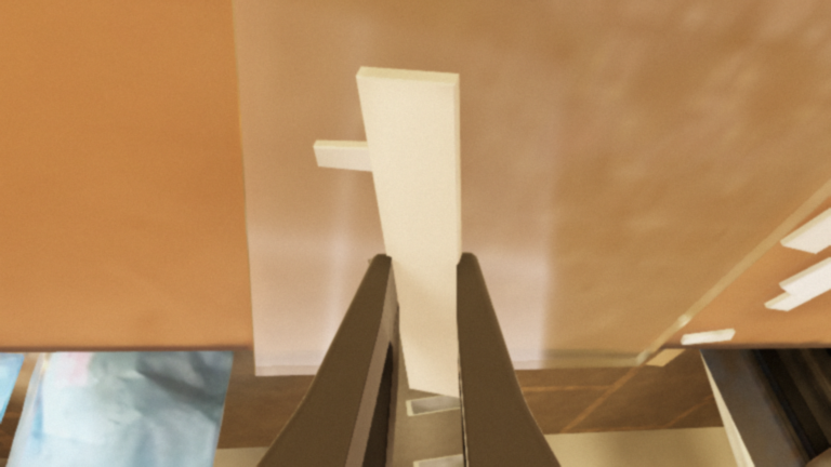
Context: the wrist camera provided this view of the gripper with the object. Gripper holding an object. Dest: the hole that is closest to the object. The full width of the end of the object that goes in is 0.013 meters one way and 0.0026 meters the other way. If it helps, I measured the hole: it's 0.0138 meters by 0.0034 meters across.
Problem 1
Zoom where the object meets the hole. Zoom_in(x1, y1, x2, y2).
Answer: zoom_in(340, 280, 510, 450)
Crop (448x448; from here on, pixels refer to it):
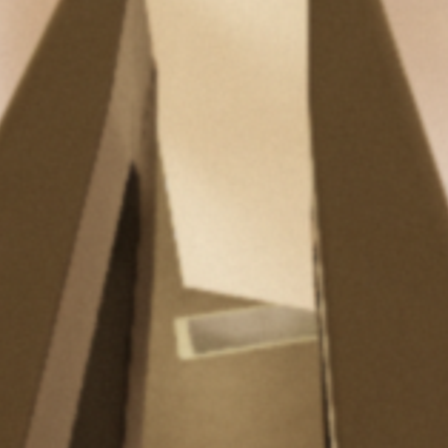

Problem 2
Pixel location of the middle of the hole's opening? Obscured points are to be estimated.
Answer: (262, 326)

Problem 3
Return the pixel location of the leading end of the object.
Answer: (254, 287)

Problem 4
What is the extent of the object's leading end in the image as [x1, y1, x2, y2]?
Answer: [182, 261, 326, 313]

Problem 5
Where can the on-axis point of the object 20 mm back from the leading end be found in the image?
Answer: (240, 171)

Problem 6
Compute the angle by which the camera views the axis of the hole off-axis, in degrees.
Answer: 21

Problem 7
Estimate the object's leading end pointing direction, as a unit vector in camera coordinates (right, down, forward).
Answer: [0.08, 0.68, 0.73]

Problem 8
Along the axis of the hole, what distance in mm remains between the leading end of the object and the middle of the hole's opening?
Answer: 2.5 mm

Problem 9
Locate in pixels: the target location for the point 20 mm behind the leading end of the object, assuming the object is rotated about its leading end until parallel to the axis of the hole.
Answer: (242, 190)

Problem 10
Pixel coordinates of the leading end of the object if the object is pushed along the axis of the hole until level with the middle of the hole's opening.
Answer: (255, 297)

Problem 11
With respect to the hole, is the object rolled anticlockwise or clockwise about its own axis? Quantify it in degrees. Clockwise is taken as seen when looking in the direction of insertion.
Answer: 21° clockwise

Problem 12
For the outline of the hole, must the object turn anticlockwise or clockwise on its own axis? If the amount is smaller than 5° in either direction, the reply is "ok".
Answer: anticlockwise

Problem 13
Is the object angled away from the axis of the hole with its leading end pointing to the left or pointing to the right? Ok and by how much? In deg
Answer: 0°

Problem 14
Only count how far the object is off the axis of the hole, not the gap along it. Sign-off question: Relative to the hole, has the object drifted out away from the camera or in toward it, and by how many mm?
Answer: Out away from the camera, 2.8 mm

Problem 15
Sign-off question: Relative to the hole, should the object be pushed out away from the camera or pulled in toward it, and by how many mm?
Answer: In toward the camera, 2.8 mm

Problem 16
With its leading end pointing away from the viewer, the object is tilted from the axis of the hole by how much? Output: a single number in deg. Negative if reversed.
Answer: -5
